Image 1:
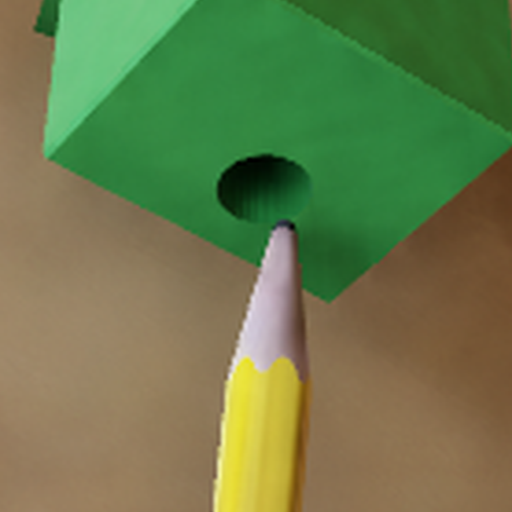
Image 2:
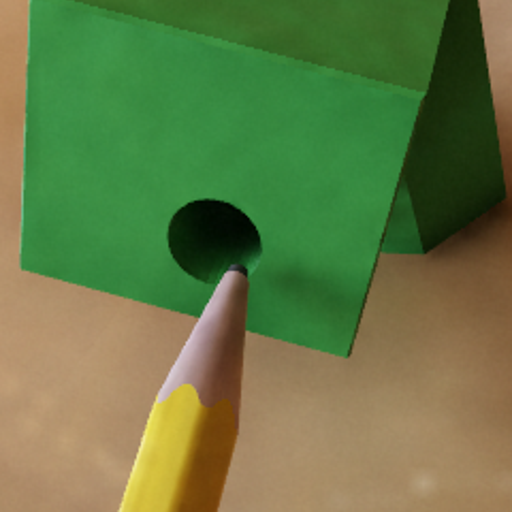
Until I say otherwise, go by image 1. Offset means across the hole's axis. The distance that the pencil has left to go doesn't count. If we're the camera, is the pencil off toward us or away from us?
away from us

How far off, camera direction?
2 mm too far from the camera.

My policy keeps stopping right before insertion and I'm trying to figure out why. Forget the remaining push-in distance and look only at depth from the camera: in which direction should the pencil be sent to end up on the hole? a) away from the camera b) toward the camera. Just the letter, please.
b

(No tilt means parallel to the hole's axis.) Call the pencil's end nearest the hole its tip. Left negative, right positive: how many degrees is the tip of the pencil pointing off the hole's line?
4.5°

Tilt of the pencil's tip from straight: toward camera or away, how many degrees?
Toward, 9.8°

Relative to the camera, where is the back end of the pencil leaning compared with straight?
Away from the camera

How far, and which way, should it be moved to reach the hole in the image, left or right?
2 mm left

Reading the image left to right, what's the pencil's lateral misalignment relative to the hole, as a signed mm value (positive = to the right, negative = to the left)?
+2 mm
